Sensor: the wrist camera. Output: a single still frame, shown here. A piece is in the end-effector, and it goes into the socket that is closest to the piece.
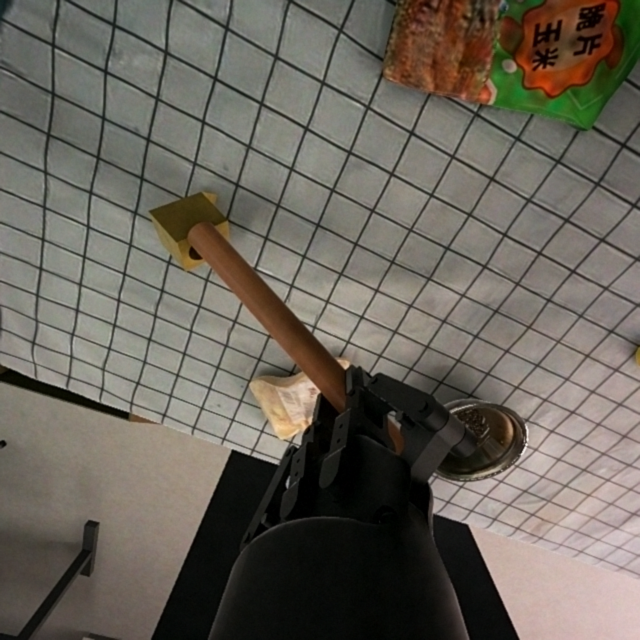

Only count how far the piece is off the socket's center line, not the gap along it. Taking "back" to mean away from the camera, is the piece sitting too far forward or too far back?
too far forward
